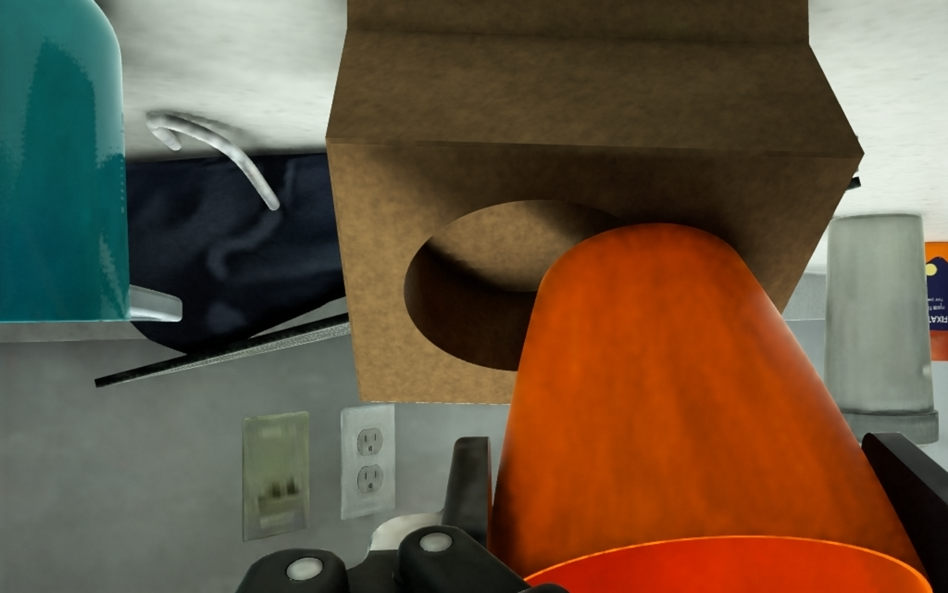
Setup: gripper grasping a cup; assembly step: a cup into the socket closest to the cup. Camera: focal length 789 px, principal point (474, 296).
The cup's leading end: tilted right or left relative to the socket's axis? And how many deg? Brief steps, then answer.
Leading end at (640, 295)
50 mm back along its center line: (671, 480)
If it were straight, that would be at (673, 480)
The difference has a component of 2.3 px left
At about 5.02 px/mm, that's 2.3 / 5.02 = 0.5 mm
Its back end leans asin(0.5 / 50) = 1° that way, so its leading end points right
Final answer: right, 1 degree
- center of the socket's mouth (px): (532, 296)
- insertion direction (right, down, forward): [0.00, -0.76, 0.66]
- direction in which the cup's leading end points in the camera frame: [0.01, -0.75, 0.66]
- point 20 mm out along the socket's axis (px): (536, 361)
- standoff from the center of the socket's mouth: 2.0 mm
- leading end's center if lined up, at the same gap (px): (533, 302)
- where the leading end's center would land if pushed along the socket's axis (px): (638, 289)
